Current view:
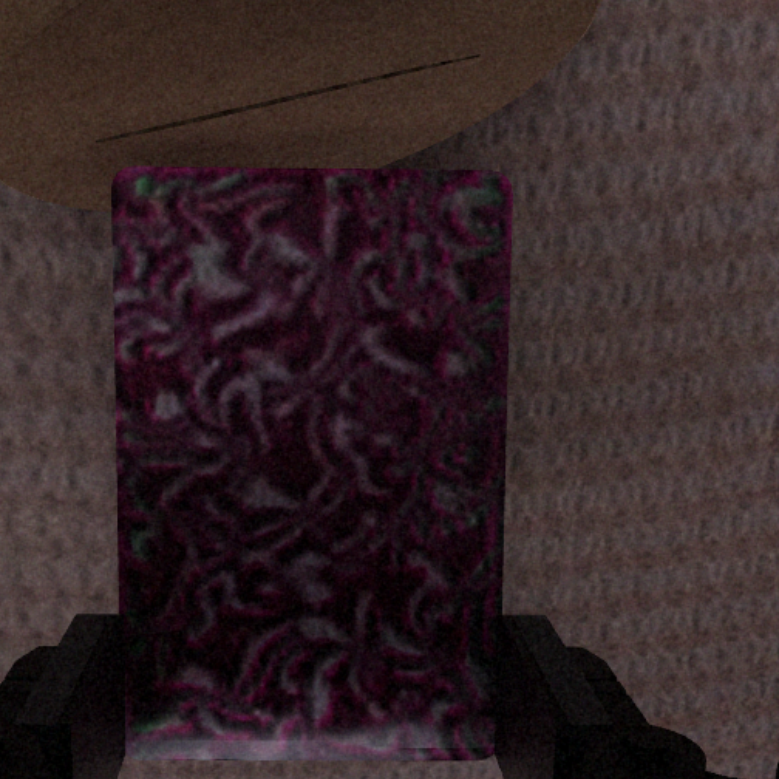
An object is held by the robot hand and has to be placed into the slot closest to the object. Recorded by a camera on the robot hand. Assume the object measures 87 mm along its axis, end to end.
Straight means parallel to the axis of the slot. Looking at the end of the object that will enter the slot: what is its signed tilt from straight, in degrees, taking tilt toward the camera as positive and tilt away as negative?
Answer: 7°

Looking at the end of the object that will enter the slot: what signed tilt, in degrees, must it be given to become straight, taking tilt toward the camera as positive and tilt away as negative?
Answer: -7°

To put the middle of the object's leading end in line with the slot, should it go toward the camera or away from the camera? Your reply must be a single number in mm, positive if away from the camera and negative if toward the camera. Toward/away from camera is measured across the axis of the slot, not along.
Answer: 4.4

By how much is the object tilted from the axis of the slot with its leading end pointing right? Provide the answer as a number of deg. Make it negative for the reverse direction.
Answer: 15

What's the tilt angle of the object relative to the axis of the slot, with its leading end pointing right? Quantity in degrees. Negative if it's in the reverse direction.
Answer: 15

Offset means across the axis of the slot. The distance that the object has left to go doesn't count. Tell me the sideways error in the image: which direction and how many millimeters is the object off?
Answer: Right, 0.9 mm

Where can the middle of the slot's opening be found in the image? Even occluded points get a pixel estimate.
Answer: (289, 98)

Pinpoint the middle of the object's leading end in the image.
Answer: (313, 168)

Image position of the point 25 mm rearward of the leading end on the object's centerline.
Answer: (312, 346)

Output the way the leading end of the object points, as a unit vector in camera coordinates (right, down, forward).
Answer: [0.01, -0.99, -0.11]

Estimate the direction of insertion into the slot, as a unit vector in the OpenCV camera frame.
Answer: [-0.24, -0.97, 0.04]

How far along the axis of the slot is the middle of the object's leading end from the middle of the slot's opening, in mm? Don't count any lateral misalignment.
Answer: 12.3 mm

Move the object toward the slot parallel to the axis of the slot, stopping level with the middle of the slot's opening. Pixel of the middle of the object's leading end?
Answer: (293, 84)
